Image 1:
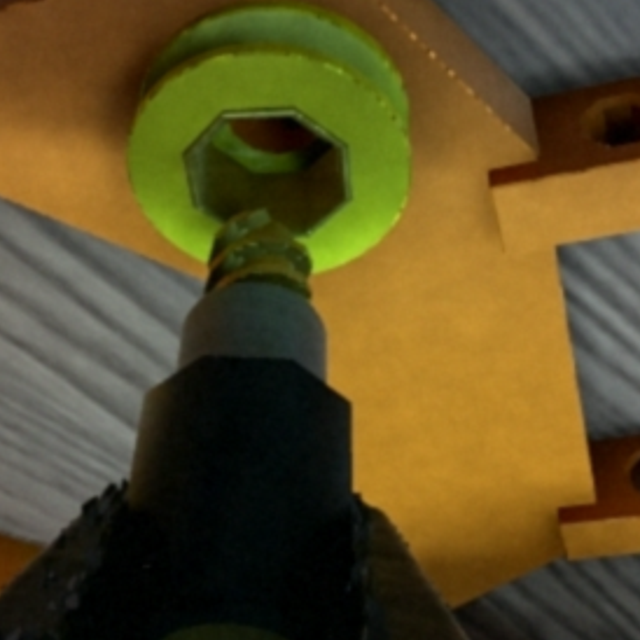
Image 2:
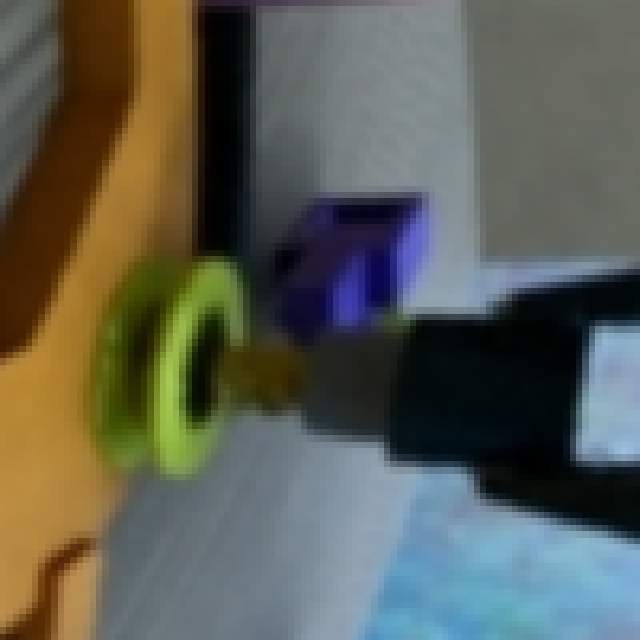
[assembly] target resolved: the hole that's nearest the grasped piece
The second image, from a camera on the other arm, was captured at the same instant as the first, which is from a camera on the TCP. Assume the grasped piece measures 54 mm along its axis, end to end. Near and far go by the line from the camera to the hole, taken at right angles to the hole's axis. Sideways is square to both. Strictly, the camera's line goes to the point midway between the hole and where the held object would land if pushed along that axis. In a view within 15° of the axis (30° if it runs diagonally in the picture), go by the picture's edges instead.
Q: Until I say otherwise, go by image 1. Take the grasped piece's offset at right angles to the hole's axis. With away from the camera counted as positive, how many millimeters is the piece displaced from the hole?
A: 6.2 mm
